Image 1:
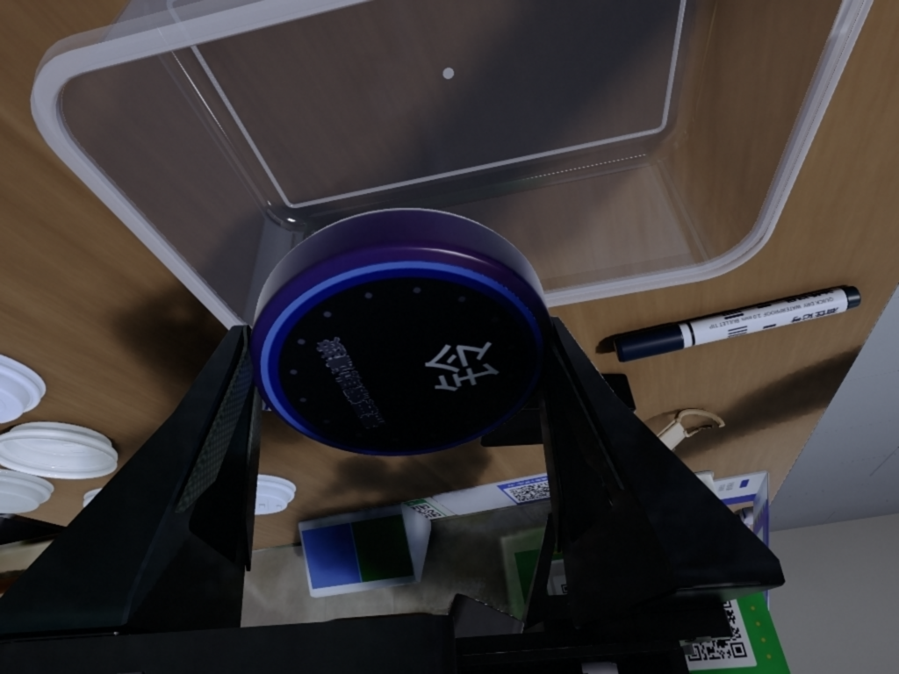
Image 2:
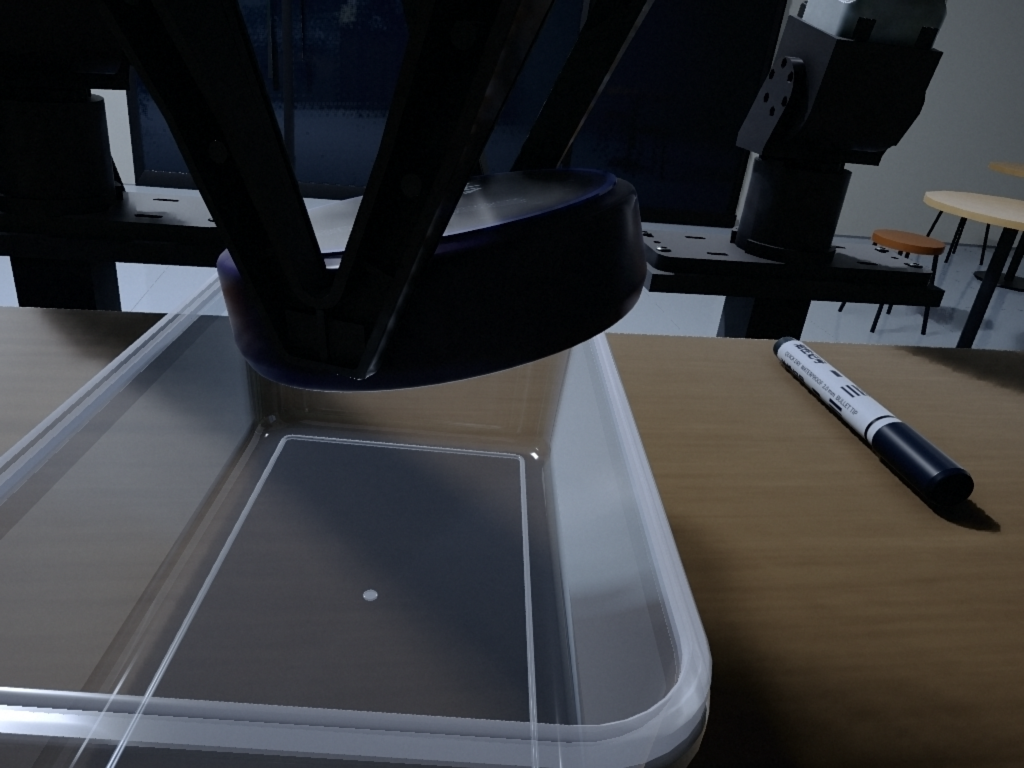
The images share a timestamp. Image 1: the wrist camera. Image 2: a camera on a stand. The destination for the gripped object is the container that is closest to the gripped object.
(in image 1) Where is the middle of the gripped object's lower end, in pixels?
[403, 323]

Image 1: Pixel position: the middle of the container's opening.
[464, 201]

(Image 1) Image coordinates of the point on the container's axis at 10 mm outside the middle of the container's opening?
[468, 225]

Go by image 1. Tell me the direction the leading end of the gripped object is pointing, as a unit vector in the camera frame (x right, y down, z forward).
[-0.09, -0.66, 0.75]

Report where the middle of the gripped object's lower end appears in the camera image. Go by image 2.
[447, 312]

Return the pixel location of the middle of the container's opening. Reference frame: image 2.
[377, 380]

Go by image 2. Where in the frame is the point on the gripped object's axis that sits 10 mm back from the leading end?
[437, 262]

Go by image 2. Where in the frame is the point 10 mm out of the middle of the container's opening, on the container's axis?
[378, 341]

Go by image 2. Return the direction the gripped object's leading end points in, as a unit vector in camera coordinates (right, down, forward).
[0.15, 0.92, 0.37]

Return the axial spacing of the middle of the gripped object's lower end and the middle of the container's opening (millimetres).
28

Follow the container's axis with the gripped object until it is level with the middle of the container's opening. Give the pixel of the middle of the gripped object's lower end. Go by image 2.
[437, 435]

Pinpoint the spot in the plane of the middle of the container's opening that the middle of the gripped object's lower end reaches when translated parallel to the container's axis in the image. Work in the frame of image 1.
[400, 253]

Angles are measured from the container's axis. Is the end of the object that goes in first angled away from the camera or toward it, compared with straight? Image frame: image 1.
away

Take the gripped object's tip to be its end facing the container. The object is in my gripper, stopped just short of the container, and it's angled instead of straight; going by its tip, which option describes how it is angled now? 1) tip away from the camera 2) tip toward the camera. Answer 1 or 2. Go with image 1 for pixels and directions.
1

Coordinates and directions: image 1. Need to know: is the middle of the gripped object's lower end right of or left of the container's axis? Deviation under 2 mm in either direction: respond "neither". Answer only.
Left

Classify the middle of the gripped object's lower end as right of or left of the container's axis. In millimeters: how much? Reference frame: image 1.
21 mm left

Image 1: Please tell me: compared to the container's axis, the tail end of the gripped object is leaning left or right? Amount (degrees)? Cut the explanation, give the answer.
1° right

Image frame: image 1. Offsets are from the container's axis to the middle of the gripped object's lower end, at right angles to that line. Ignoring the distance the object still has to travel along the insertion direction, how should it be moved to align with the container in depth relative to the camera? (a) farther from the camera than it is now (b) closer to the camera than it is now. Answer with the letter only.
b

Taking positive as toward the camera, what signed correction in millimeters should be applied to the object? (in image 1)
+20 mm

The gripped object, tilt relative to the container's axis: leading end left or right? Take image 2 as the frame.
Right

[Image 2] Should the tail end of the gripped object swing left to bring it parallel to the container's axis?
No
